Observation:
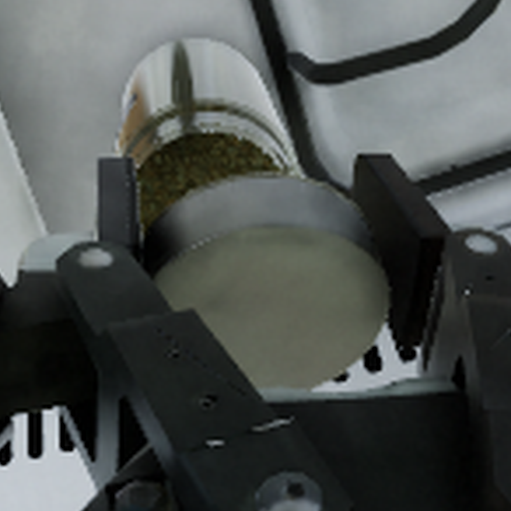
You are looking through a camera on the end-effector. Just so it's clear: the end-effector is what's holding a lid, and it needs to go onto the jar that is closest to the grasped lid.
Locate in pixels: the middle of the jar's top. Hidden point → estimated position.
(208, 212)
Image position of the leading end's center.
(254, 270)
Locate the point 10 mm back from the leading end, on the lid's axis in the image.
(261, 309)
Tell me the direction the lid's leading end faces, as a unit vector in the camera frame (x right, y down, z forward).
[0.03, -0.55, 0.84]
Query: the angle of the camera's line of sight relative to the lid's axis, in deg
44
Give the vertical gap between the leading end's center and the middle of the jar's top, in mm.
32.7
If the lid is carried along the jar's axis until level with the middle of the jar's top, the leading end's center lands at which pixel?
(241, 204)
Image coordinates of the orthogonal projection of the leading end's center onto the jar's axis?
(215, 279)
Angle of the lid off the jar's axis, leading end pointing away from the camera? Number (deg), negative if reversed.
-17
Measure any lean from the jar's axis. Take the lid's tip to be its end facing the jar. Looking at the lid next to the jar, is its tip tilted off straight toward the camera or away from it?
Its tip is tilted off toward the camera.
